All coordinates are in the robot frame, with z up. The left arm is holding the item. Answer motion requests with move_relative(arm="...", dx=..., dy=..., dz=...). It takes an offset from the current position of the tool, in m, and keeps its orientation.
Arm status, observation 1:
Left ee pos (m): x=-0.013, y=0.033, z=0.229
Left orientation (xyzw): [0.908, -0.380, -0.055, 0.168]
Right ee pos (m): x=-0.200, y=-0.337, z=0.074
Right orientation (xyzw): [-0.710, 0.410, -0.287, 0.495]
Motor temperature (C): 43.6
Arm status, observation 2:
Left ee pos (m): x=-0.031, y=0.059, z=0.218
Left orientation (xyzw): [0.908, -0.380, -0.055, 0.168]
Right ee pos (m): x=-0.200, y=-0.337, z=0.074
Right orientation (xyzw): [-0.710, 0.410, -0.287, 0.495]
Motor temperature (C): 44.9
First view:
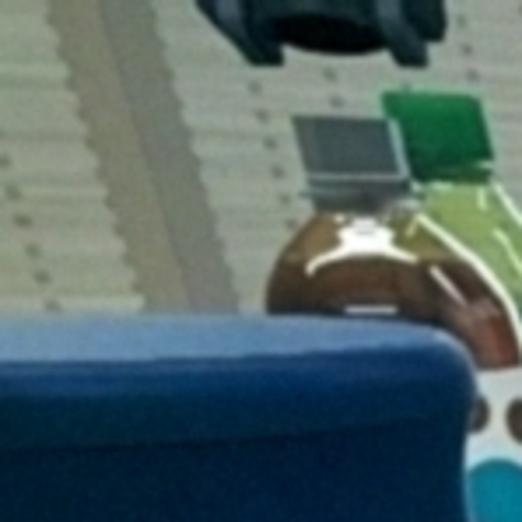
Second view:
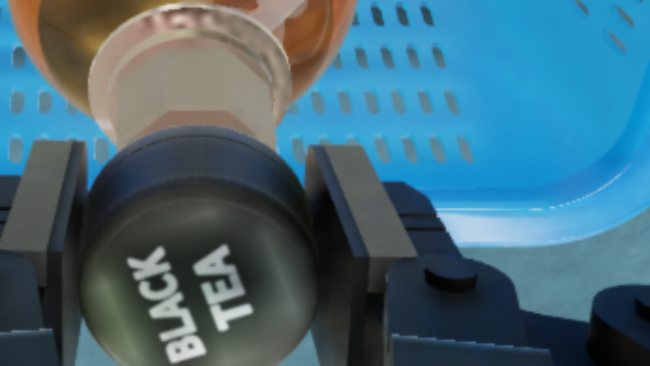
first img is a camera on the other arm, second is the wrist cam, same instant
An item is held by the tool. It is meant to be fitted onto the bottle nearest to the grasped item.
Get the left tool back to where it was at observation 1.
move_relative(arm="left", dx=0.018, dy=-0.026, dz=0.011)

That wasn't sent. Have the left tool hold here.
move_relative(arm="left", dx=0.000, dy=0.000, dz=0.000)
